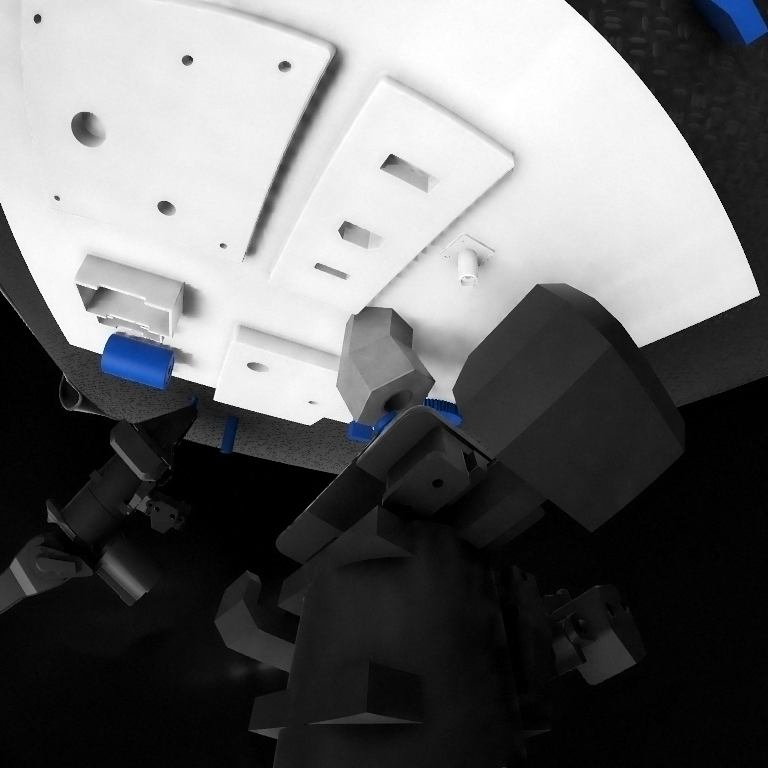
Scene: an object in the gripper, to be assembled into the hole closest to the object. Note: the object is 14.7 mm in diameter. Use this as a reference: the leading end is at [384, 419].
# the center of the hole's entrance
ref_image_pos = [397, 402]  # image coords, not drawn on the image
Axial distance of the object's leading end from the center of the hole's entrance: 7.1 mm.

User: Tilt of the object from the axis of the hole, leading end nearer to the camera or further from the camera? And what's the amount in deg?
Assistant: 15° nearer

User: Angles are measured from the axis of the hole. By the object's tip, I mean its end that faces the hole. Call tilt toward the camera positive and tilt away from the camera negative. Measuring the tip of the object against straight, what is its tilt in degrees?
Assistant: +15°

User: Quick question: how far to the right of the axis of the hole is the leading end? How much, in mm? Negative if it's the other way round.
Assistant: -9.9

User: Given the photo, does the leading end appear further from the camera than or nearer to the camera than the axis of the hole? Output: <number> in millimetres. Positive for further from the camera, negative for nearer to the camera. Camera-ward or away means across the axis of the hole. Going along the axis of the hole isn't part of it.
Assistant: -4.5

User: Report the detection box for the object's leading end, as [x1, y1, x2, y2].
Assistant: [373, 409, 396, 428]

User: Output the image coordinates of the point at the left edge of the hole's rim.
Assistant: [384, 410]

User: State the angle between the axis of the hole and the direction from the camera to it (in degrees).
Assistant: 61

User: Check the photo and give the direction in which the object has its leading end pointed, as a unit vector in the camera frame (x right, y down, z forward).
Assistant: [-0.62, -0.73, 0.28]

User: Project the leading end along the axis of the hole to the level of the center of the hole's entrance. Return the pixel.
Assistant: [378, 408]
